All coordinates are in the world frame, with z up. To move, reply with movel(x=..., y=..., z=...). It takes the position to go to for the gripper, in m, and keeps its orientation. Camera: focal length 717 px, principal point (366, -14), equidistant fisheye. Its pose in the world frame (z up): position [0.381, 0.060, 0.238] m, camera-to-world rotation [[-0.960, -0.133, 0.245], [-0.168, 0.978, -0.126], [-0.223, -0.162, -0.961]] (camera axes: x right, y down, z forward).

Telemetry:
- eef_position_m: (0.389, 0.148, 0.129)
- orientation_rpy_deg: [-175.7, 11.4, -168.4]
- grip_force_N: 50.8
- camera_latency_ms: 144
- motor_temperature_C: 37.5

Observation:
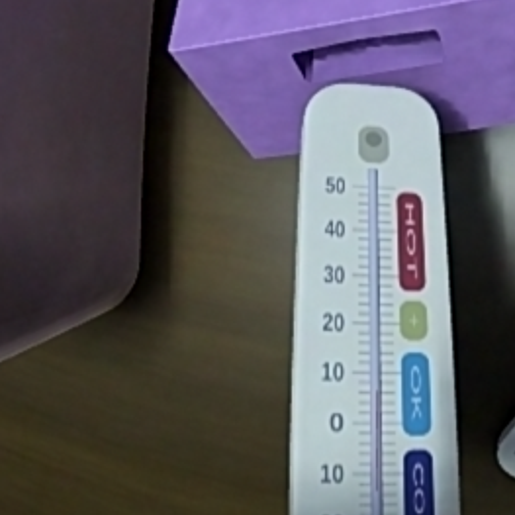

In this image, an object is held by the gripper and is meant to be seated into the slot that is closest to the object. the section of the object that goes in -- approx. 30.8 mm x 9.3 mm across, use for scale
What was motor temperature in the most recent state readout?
37.5 C

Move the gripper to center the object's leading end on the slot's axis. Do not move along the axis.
movel(x=0.389, y=0.146, z=0.132)
